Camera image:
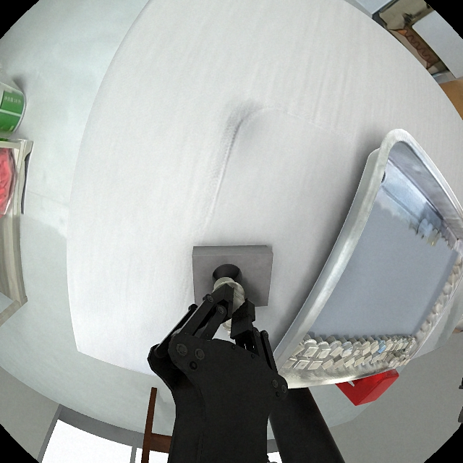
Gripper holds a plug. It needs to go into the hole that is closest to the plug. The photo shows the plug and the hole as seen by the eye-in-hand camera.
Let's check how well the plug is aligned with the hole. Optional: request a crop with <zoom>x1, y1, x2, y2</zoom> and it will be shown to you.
<zoom>180, 240, 280, 340</zoom>
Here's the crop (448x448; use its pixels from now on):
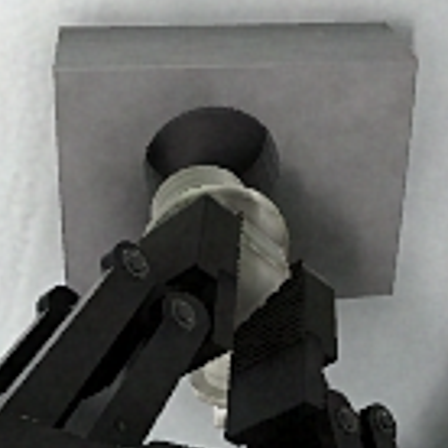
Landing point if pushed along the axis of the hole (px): x=196, y=188

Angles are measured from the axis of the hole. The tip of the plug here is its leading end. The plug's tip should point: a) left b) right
b
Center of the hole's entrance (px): x=211, y=169
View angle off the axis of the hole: 28.0°
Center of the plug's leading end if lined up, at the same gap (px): x=215, y=186
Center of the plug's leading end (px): x=199, y=206
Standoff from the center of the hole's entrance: 7 mm
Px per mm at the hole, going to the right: 4.9
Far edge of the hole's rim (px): x=223, y=226
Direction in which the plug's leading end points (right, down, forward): [-0.20, -0.25, 0.95]

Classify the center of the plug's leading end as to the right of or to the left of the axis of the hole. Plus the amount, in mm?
Left, 4 mm

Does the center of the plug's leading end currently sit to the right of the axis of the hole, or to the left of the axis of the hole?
Left

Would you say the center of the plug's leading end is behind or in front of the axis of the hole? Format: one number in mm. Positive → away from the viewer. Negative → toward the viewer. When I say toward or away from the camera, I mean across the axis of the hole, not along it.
4

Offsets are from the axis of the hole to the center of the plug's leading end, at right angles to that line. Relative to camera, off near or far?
Far
